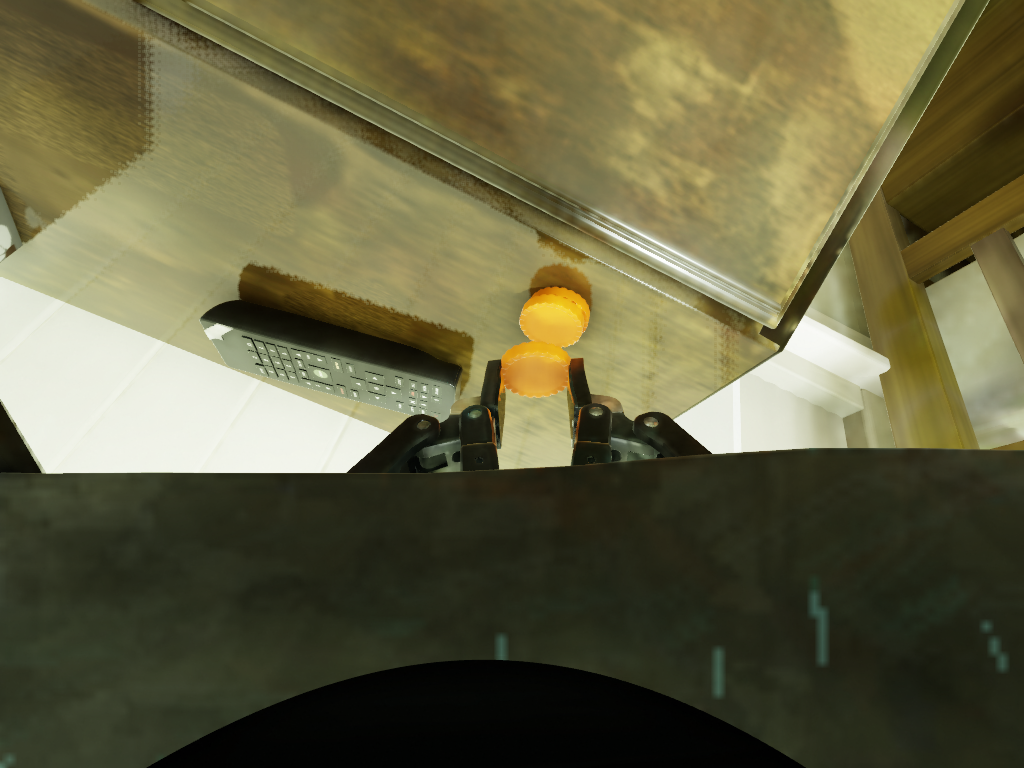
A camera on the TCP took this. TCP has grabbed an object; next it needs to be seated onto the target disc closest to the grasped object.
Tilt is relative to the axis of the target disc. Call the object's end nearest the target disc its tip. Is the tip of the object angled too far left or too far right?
Too far left
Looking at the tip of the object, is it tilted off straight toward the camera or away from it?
Away
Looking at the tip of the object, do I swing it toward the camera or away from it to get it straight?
Toward
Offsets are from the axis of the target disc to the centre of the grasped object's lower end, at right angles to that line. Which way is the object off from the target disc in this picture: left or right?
left
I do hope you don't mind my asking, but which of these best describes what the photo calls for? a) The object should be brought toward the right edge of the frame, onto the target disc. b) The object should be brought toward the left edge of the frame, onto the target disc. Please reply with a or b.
a
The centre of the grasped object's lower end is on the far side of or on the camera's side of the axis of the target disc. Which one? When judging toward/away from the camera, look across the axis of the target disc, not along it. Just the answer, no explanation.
camera's side
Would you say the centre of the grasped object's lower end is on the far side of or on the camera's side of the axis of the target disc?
camera's side
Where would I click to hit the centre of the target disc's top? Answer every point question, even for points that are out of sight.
(550, 327)
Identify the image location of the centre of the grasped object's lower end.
(535, 364)
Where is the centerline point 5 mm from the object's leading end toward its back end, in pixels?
(535, 373)
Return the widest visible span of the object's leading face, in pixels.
71
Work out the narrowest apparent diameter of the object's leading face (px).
46
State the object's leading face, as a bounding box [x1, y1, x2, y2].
[500, 340, 571, 386]
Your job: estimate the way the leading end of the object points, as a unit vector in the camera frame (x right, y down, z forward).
[0.03, -0.79, 0.61]
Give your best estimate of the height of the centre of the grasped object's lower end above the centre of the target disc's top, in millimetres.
31
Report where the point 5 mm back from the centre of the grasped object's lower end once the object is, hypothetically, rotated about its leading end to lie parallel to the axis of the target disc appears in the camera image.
(533, 373)
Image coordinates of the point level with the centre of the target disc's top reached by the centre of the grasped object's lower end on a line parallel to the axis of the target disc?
(549, 316)
